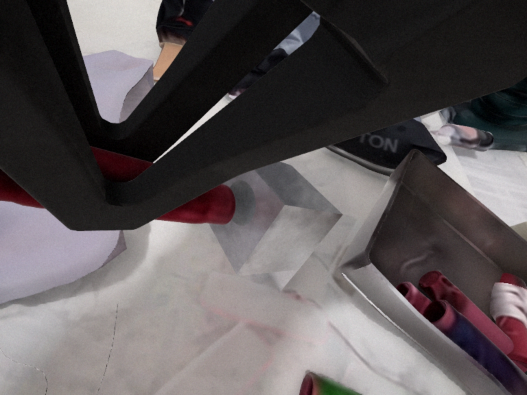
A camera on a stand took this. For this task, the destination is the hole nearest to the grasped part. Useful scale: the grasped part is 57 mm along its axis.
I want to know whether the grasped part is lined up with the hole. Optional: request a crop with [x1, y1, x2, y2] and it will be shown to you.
[170, 160, 280, 270]
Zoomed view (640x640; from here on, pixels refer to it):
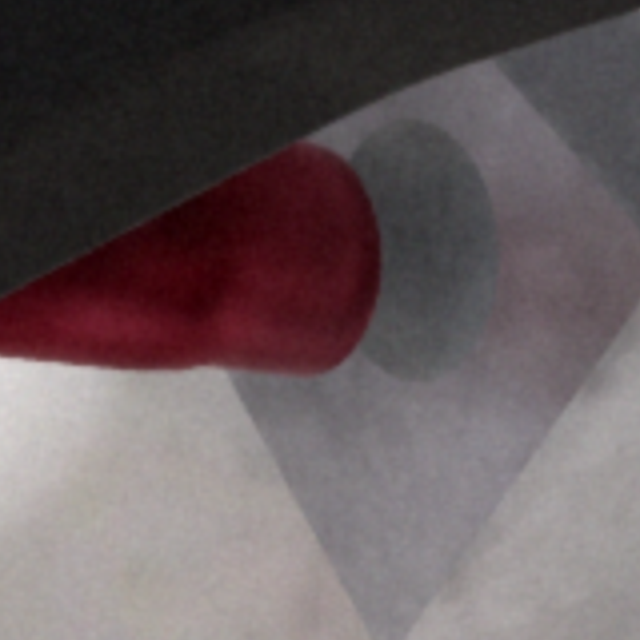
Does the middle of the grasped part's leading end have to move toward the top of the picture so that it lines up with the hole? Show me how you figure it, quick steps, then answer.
Leading end at (304, 257), hole at (408, 247)
Gap along the axis ≈ 6.2 mm
Pushed straight in, it lands at (388, 268)
Its miss has a component of 23.3 px toward the bottom of the picture
Scale that way ≈ 16.62 px/mm
Offset = 23.3 / 16.62 = 1.4 mm
So: Yes
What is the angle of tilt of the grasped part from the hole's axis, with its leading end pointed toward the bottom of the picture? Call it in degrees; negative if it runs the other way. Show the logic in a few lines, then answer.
Leading end at (304, 257)
10 mm back along its center line: (158, 230)
If it were straight, that would be at (150, 236)
The difference has a component of 7.3 px toward the top of the picture
At about 18.91 px/mm, that's 7.3 / 18.91 = 0.4 mm
Its tail end leans asin(0.4 / 10) = 2° that way, so its leading end points toward the bottom of the picture
So: 2
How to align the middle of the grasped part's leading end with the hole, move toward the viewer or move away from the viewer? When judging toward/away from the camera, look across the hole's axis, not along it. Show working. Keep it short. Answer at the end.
Leading end at (304, 257), hole at (408, 247)
Gap along the axis ≈ 6.2 mm
Pushed straight in, it lands at (388, 268)
Its miss has a component of 16.2 px away from the viewer
Scale that way ≈ 10.55 px/mm
Offset = 16.2 / 10.55 = 1.5 mm
So: Toward
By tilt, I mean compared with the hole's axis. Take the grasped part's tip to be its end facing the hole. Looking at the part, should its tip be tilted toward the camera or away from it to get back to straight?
toward
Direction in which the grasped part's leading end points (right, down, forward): [0.65, 0.16, 0.74]
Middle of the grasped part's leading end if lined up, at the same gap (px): (324, 235)
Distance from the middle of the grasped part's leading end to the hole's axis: 2.1 mm
